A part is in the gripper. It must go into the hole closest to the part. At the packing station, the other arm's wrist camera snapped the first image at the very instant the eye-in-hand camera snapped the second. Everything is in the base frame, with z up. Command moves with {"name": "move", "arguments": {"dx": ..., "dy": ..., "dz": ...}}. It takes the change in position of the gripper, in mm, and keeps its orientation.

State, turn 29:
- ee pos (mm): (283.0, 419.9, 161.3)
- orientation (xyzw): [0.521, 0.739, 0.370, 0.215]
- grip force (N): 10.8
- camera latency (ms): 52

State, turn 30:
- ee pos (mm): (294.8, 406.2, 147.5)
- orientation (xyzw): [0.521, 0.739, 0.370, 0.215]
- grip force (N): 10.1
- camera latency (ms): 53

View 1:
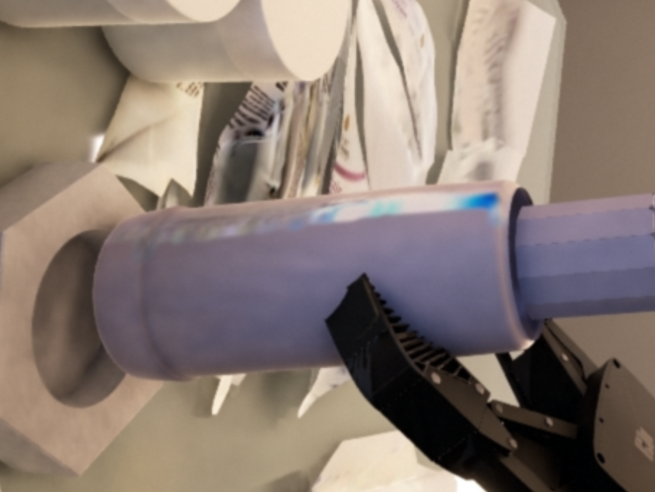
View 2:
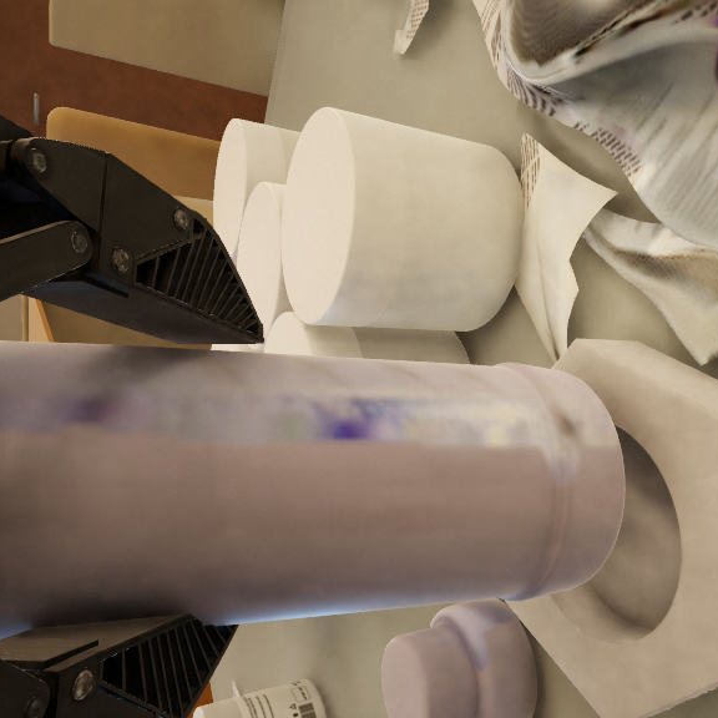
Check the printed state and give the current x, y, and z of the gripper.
(294.8, 406.2, 147.5)

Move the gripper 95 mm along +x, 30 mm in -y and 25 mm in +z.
{"name": "move", "arguments": {"dx": 95.0, "dy": -30.0, "dz": 25.0}}
